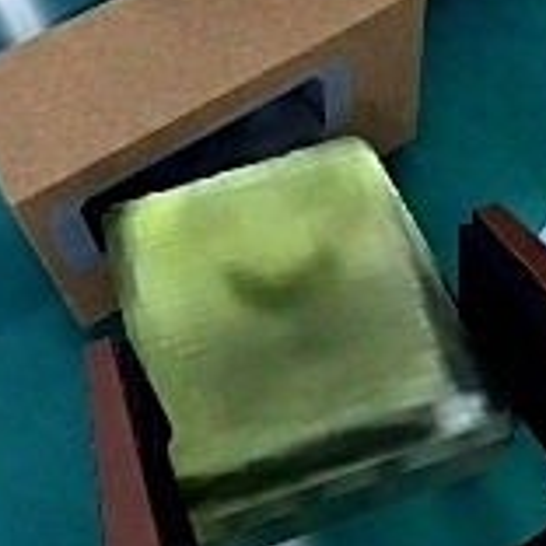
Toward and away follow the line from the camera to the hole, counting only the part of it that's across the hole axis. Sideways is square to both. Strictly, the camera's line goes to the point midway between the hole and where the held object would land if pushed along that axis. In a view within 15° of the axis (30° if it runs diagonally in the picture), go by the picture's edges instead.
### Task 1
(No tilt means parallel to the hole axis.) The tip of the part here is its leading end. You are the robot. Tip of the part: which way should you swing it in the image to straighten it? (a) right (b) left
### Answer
b

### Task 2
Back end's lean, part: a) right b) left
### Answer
b

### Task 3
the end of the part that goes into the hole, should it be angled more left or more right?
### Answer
left

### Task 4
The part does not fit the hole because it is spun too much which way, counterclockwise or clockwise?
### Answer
clockwise

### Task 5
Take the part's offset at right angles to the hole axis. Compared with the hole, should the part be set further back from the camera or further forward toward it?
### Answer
Further back

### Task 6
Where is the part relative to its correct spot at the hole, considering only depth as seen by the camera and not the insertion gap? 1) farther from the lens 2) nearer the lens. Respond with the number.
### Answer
2
